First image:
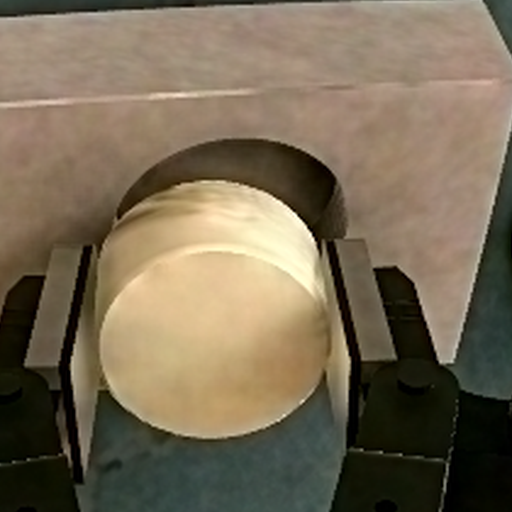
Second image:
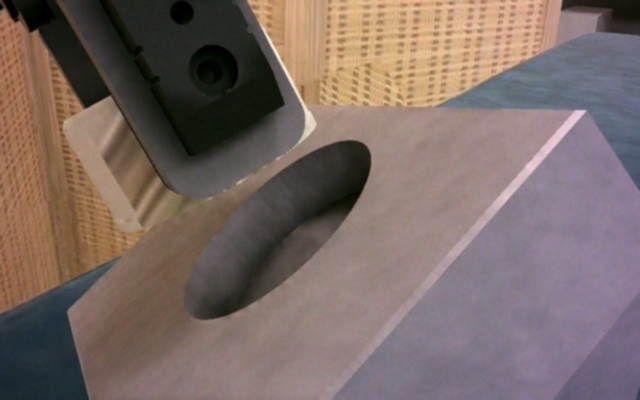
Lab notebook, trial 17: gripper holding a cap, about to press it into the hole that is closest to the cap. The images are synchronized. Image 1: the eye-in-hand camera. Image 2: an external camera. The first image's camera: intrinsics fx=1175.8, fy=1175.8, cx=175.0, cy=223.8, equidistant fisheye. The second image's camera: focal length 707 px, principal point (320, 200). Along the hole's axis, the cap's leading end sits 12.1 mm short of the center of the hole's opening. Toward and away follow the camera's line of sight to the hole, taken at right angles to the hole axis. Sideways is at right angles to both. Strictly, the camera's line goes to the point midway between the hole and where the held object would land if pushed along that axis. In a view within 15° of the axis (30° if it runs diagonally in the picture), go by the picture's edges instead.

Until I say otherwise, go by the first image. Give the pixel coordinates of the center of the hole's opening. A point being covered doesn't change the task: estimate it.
(231, 230)
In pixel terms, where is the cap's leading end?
(209, 282)
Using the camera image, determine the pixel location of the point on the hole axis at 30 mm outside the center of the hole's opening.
(253, 359)
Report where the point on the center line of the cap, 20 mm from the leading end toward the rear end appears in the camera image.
(213, 349)
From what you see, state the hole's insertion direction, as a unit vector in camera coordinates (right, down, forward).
[-0.08, -0.69, 0.72]
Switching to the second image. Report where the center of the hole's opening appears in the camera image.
(273, 224)
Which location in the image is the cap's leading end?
(218, 173)
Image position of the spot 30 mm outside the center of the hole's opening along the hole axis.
(152, 96)
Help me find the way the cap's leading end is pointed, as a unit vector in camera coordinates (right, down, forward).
[0.45, 0.86, 0.24]
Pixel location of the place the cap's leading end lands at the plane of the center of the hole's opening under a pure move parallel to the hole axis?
(263, 220)
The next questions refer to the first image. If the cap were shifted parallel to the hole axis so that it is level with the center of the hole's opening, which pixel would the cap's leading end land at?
(202, 233)
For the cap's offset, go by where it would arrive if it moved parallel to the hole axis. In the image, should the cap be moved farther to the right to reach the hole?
Yes
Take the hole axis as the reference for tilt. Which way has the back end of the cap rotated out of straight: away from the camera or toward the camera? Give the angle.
Toward the camera, 15°
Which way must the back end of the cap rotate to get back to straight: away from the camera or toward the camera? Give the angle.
Away from the camera, 15°
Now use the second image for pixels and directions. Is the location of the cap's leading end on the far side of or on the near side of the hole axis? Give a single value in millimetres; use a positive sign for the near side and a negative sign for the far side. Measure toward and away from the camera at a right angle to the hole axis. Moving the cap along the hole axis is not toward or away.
-5.2
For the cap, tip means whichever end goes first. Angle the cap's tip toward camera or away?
away
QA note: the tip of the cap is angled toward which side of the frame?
Left
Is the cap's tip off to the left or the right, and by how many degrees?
The left, 14°
